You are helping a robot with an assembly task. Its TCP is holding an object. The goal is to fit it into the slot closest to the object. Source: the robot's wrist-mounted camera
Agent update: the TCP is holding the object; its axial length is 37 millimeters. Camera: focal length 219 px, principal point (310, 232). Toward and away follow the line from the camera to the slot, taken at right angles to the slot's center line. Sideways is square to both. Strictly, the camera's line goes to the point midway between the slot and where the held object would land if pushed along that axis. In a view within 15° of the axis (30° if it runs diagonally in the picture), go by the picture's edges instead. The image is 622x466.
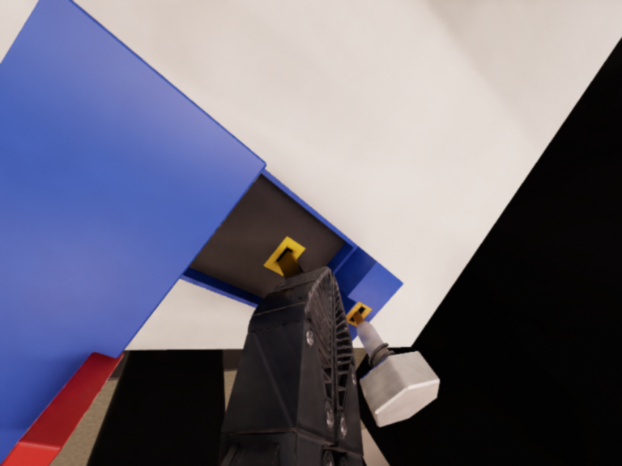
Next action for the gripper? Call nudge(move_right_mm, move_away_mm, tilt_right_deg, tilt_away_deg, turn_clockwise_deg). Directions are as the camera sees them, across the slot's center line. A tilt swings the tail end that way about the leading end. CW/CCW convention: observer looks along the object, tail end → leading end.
nudge(0.3, -0.5, 0, -1, -2)
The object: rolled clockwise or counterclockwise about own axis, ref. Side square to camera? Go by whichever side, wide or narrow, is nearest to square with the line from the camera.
counterclockwise
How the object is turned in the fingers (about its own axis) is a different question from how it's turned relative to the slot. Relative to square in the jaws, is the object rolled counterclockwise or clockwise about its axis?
counterclockwise
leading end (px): (285, 258)
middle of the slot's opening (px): (284, 256)
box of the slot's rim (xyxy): [274, 246, 295, 267]
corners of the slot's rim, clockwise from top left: (287, 246), (295, 251), (282, 267), (274, 262)
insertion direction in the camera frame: [-0.37, -0.40, 0.84]
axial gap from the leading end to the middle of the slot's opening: 0.7 mm
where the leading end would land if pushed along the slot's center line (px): (284, 257)
